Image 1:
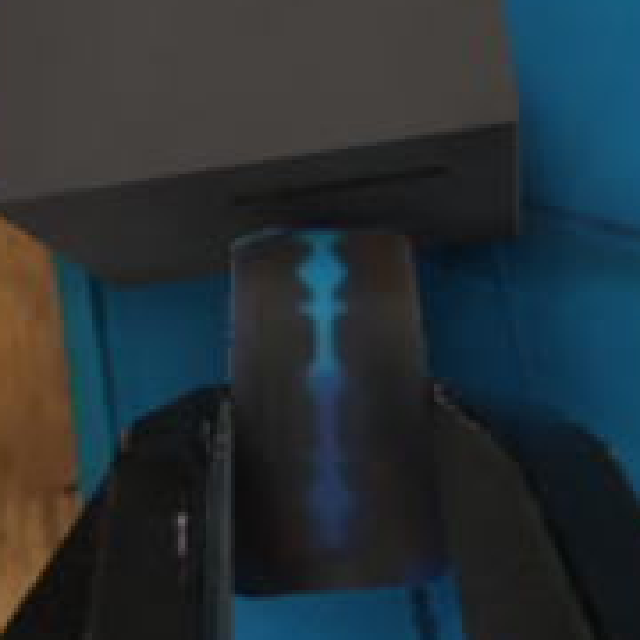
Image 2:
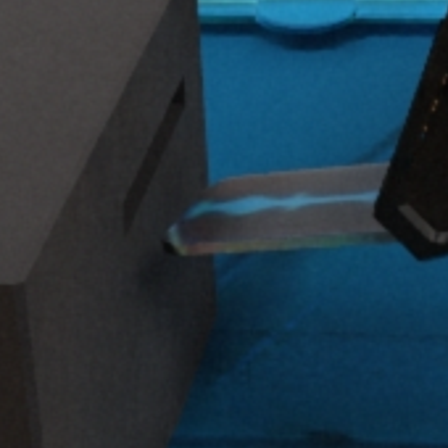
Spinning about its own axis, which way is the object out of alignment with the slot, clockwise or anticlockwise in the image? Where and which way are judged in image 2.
It's out clockwise.
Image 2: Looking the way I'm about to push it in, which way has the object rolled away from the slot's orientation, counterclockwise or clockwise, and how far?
Clockwise, 14°.
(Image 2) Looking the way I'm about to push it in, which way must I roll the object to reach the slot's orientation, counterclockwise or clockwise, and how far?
Counterclockwise, 14°.
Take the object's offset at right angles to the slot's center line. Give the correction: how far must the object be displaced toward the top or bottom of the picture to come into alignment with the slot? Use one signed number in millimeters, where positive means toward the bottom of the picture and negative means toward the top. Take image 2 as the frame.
-5.4 mm
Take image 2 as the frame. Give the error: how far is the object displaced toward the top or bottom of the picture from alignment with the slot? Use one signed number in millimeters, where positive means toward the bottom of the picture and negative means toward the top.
+5.4 mm
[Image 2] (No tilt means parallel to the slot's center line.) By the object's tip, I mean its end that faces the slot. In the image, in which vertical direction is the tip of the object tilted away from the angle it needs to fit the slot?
Down
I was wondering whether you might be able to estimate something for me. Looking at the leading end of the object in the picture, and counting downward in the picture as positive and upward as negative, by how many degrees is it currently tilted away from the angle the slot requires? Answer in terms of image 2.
+7°
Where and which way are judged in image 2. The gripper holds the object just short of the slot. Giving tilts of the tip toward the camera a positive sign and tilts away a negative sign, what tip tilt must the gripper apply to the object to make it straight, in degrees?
+6°
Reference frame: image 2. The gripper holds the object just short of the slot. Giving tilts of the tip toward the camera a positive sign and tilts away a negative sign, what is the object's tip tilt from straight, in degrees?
-6°
